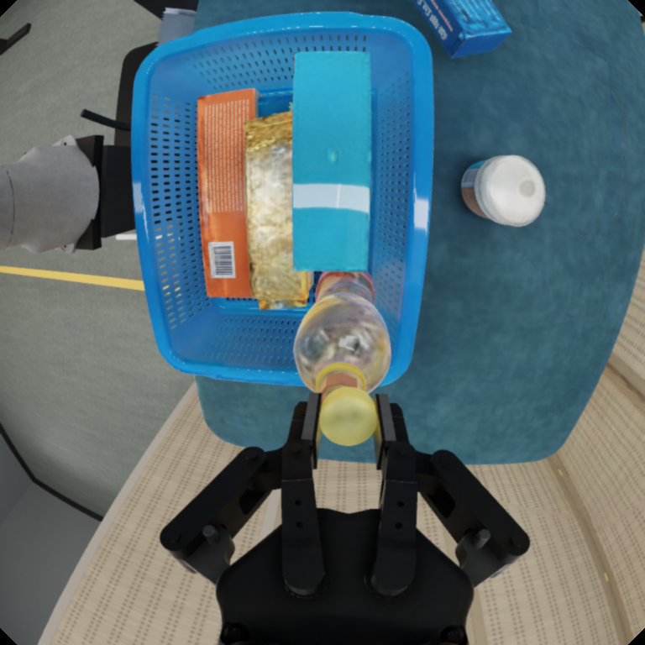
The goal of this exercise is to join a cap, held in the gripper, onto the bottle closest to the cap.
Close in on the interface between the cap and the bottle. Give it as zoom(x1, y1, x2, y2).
zoom(310, 360, 410, 460)
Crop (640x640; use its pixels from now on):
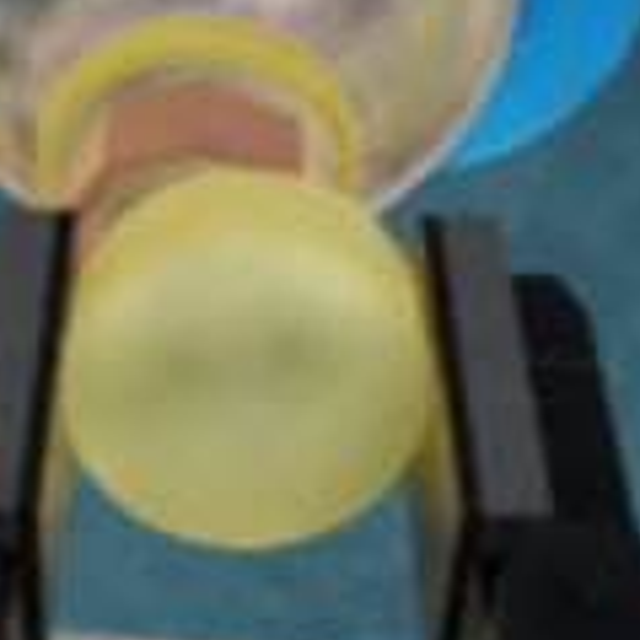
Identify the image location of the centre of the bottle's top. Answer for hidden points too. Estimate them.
(193, 253)
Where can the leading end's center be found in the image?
(246, 322)
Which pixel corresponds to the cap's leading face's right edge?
(418, 325)
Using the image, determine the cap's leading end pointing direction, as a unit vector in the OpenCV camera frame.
[0.08, -0.18, 0.98]
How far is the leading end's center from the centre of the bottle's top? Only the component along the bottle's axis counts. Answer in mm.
6.7 mm
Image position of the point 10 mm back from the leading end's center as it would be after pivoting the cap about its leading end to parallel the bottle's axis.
(244, 402)
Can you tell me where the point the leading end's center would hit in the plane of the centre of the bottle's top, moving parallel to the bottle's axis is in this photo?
(247, 273)
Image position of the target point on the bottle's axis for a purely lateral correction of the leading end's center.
(190, 302)
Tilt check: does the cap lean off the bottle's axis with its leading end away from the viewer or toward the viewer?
Away
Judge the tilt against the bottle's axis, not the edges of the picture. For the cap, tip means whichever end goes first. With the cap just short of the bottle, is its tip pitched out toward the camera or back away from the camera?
Back away from the camera
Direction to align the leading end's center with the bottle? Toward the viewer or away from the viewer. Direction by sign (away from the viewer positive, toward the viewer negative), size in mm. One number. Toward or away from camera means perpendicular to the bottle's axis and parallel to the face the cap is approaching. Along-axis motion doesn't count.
-2.0
